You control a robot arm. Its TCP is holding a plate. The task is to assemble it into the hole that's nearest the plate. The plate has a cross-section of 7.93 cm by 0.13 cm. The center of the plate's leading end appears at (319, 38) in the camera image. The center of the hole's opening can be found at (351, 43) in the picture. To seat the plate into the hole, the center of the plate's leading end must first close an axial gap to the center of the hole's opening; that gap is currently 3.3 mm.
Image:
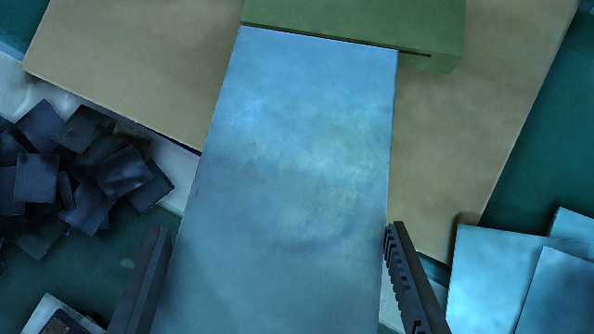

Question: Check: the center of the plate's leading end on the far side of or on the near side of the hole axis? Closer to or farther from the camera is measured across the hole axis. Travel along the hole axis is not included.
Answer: near side

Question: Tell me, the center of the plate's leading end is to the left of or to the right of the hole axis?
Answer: left

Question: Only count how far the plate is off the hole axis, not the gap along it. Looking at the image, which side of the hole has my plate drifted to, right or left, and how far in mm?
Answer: Left, 16.6 mm

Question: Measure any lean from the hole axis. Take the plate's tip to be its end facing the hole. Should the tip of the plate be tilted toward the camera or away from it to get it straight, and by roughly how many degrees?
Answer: Toward the camera, 8°

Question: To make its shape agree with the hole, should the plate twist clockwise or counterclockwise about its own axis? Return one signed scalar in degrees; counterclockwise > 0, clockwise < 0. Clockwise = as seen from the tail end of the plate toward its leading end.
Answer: 0
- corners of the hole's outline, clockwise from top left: (273, 29), (432, 54), (430, 57), (273, 32)
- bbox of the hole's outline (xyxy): [273, 29, 432, 57]
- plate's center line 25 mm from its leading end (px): (311, 77)
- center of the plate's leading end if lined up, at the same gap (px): (351, 48)
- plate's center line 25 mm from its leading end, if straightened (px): (311, 81)
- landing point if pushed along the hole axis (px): (320, 32)
